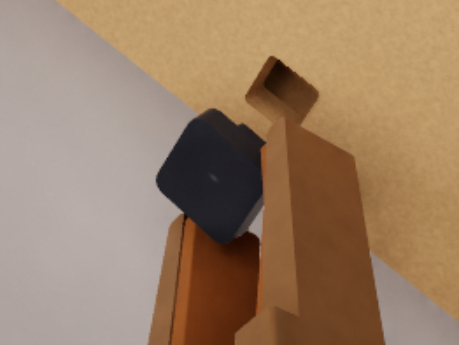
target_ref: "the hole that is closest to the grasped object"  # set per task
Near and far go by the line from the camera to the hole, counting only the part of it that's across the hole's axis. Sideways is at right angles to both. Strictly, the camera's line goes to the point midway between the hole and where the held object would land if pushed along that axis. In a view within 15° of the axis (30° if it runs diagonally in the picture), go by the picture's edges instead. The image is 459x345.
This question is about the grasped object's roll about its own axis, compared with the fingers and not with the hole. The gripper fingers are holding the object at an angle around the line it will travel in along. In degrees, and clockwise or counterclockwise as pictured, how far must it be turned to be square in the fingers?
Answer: 11 degrees, clockwise
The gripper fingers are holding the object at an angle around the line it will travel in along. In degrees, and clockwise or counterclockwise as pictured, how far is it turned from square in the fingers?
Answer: 11 degrees, counterclockwise
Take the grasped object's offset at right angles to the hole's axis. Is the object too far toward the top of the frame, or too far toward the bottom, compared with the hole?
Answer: Too far toward the bottom
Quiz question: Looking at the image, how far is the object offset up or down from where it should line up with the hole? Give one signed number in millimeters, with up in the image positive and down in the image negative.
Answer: -4.1 mm
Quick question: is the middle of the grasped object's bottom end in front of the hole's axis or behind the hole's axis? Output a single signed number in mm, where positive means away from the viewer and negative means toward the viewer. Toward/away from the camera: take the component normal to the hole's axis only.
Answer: 4.5
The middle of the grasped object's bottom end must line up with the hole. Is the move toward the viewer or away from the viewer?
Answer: toward
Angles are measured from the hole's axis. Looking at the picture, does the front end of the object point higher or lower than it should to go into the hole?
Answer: lower
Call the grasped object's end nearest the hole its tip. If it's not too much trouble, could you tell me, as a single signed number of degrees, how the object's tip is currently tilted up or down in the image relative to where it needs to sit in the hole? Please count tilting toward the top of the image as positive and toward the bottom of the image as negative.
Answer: -6°
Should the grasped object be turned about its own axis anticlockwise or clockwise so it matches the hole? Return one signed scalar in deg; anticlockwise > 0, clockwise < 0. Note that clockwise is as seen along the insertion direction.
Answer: 0
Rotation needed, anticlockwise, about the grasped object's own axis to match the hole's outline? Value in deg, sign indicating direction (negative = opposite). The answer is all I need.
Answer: 0
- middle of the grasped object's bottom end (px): (248, 157)
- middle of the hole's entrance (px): (281, 96)
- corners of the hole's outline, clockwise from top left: (270, 53), (321, 93), (291, 138), (242, 99)
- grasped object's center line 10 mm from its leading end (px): (215, 178)
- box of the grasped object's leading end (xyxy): [216, 120, 281, 193]
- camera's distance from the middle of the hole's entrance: 15.5 cm
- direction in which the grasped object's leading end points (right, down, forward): [0.39, -0.18, 0.90]
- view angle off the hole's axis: 35°
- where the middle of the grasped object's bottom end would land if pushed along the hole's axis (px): (280, 128)
